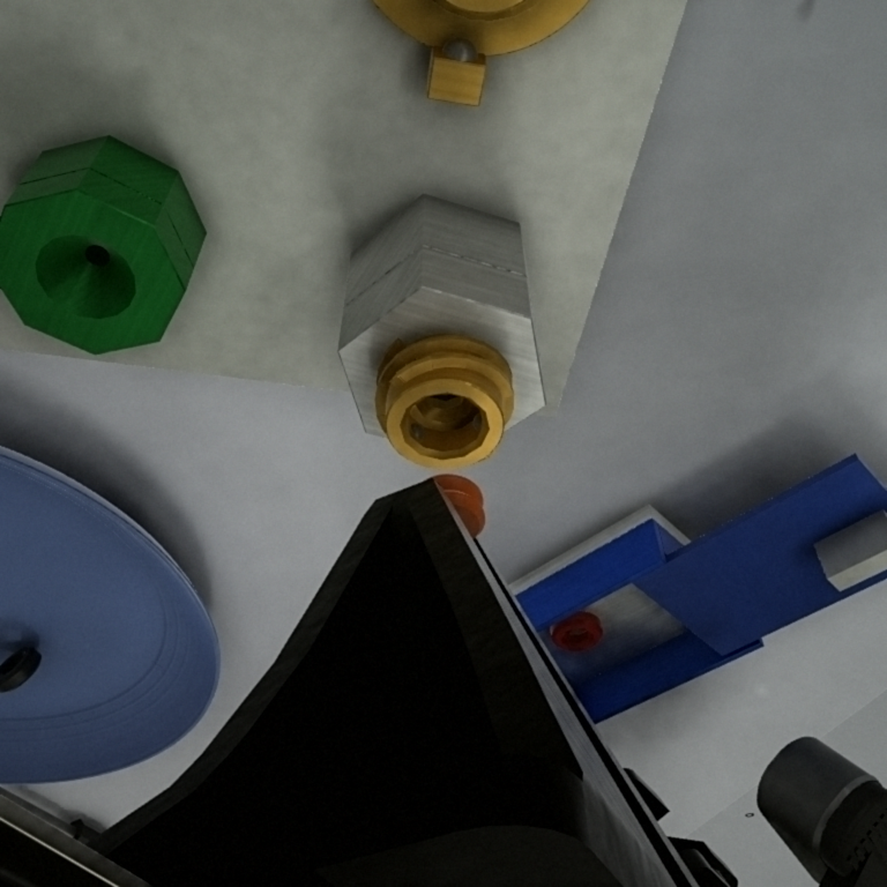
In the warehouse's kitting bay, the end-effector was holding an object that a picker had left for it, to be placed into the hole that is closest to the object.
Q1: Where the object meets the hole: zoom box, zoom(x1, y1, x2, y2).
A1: zoom(310, 310, 540, 540)
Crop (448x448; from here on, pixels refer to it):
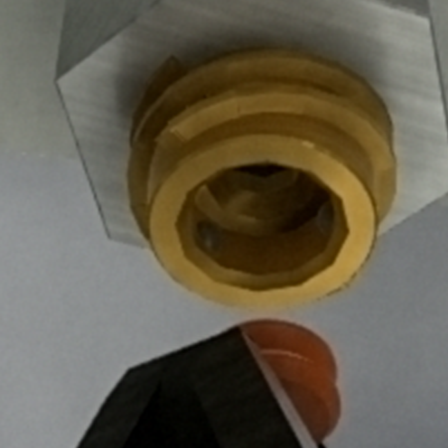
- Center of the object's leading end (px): (263, 362)
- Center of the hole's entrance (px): (262, 227)
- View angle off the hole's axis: 41°
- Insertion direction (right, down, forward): [0.00, -0.67, 0.74]
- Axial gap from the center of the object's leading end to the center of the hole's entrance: 11.4 mm
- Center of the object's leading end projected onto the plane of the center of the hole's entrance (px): (263, 270)

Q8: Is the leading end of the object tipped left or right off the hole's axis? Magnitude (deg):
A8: 3° left

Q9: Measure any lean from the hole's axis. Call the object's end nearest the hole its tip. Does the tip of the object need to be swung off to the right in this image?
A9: Yes.

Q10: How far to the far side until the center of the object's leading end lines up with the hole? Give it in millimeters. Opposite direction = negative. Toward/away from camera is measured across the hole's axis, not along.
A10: -5.0

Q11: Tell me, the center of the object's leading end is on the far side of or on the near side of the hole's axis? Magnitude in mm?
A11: 5.0 mm to the far side
